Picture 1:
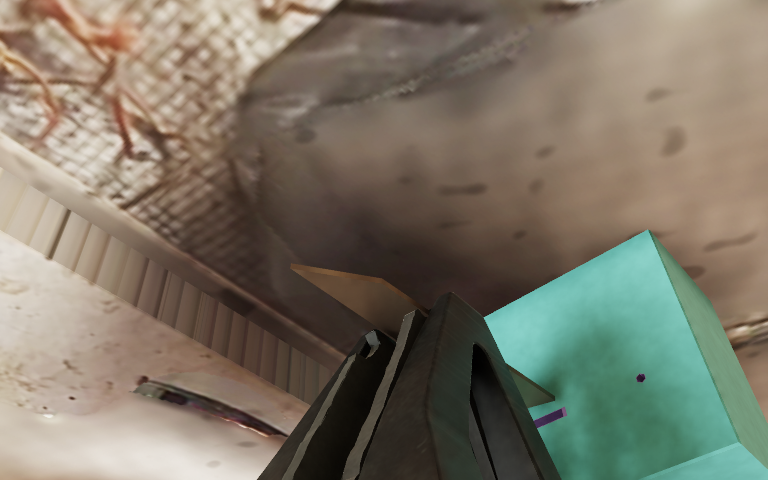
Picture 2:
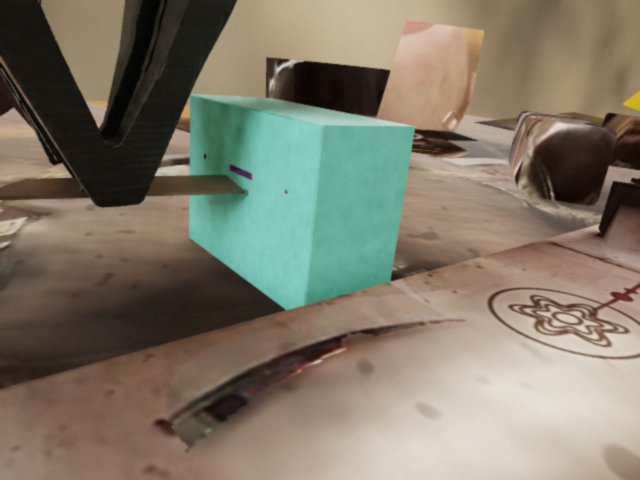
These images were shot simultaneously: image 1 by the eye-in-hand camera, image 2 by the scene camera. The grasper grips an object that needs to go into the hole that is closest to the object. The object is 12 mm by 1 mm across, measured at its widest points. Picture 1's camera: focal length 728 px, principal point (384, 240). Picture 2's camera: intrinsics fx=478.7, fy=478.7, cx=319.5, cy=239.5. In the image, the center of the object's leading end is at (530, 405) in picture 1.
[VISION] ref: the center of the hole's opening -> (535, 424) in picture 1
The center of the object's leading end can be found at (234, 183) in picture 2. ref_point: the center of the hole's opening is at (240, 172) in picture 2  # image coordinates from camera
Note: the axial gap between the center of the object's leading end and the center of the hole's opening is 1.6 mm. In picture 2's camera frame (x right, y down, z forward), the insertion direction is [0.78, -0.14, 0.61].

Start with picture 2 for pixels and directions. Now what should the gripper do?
Swing the object's rear end 2° down in the image, pivoting on its leading end. Twist it 10° counterclockwise, as seen from its rear end. Move the object 3.4 mm up in the image and 1.4 mm towards the camera. Then guide it straight in.
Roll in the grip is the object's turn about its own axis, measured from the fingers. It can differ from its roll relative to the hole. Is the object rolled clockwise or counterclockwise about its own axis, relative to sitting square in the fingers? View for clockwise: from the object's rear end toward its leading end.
Clockwise
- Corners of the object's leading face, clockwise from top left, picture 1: (505, 409), (555, 396), (555, 400), (506, 414)
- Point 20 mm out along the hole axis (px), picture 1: (479, 384)
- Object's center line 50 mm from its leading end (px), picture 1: (369, 300)
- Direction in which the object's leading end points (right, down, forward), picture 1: [0.66, 0.49, 0.57]
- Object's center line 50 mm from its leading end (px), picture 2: (46, 189)
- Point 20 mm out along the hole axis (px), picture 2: (176, 175)
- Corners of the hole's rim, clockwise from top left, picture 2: (230, 164), (251, 173), (251, 180), (230, 170)
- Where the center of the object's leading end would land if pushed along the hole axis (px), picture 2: (239, 183)
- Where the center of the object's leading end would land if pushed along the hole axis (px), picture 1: (534, 408)
